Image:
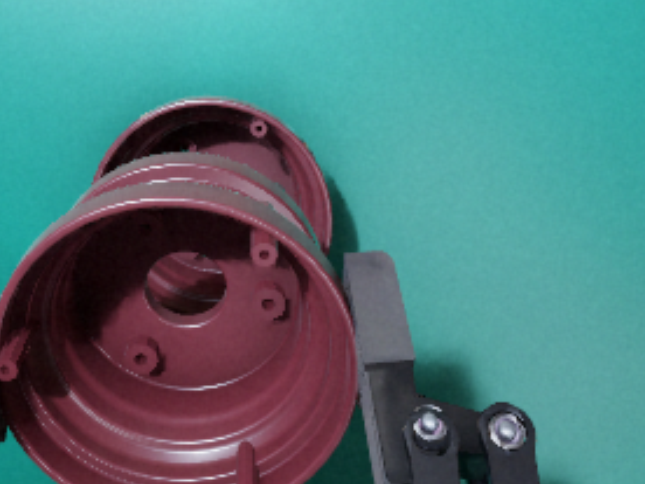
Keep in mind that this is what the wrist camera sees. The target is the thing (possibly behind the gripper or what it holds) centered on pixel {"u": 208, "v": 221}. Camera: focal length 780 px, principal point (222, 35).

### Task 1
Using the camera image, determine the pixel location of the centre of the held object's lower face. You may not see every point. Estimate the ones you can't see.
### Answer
(187, 279)

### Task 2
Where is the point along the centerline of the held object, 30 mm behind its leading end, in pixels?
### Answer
(171, 381)

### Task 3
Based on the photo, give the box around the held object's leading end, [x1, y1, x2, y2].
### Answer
[53, 151, 324, 397]

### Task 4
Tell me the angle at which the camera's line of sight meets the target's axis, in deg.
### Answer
18°

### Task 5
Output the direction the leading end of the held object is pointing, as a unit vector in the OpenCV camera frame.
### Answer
[0.04, -0.23, 0.97]

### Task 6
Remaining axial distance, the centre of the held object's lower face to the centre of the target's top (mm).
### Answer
37 mm

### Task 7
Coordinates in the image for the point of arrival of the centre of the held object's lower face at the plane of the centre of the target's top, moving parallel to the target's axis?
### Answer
(205, 220)

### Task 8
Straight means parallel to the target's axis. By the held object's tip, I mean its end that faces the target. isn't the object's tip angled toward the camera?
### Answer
yes

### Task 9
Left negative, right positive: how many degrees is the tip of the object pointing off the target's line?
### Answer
-4°

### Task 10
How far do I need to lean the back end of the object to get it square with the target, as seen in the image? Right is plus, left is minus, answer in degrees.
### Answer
-4°
